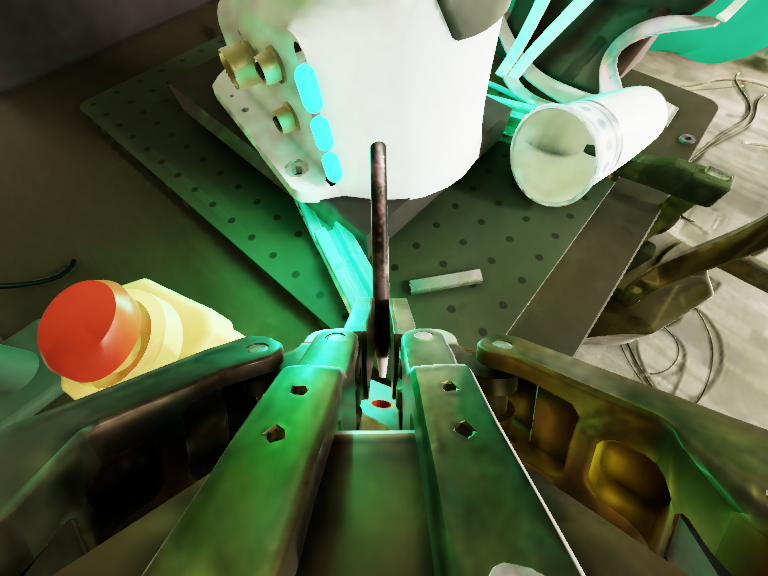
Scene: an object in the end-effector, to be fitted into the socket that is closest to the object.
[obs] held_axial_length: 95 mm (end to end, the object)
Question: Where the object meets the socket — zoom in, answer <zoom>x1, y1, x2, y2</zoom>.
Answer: <zoom>300, 270, 460, 430</zoom>
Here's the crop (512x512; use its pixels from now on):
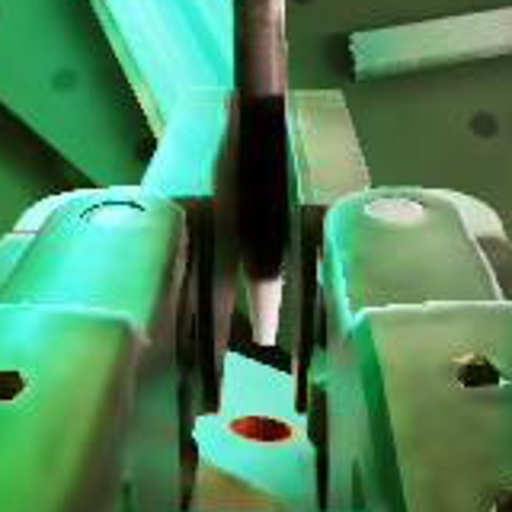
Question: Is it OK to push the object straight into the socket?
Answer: Not yet. Tilt the object's back end 3° right, pivoting on its leading end. Then guide it straight in.
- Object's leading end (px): (264, 344)
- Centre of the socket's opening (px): (260, 428)
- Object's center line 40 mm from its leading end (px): (257, 29)
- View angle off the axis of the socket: 69°
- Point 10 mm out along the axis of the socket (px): (263, 349)
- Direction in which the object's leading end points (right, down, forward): [0.02, 1.00, -0.01]
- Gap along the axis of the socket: 10.8 mm
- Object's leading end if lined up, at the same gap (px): (263, 343)
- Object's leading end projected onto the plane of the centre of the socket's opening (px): (261, 429)
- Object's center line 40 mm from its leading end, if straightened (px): (275, 28)
